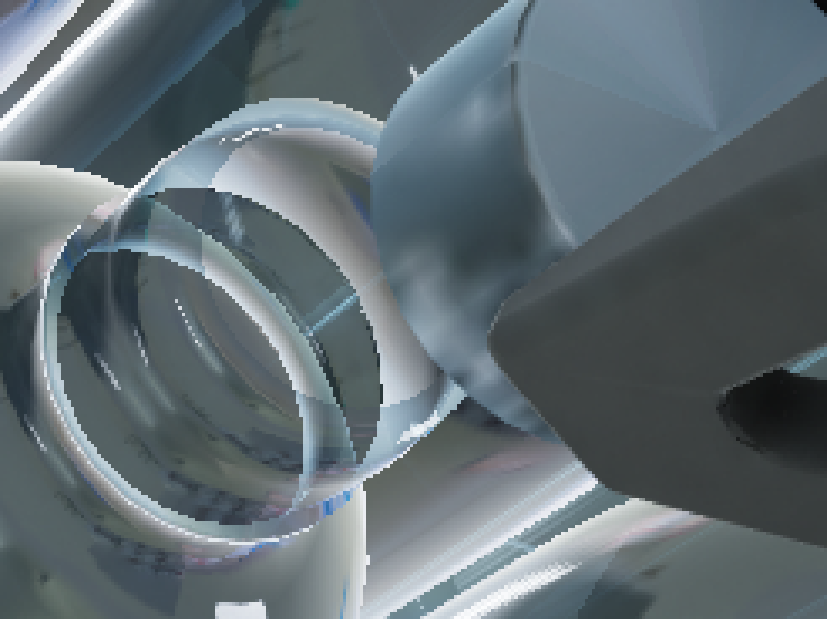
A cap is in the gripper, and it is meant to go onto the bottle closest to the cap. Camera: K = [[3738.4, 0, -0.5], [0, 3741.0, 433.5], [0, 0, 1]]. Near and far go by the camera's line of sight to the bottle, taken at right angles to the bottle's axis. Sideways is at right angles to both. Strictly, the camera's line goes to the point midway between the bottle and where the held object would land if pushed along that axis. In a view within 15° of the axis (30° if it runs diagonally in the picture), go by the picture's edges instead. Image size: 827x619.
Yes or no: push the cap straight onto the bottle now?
No. Shift the cap 7.7 mm up in the image and 5.8 mm closer to the camera. Then slide it straight on.
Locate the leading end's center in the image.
(562, 244)
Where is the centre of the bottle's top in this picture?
(335, 266)
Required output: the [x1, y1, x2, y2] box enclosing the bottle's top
[168, 95, 496, 441]
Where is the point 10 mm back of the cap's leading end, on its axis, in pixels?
(651, 180)
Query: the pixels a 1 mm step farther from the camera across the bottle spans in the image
12.0
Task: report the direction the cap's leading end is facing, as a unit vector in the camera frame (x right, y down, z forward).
[-0.42, 0.35, 0.84]
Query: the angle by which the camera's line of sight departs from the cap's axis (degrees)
41
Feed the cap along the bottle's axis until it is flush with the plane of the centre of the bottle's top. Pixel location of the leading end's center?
(461, 317)
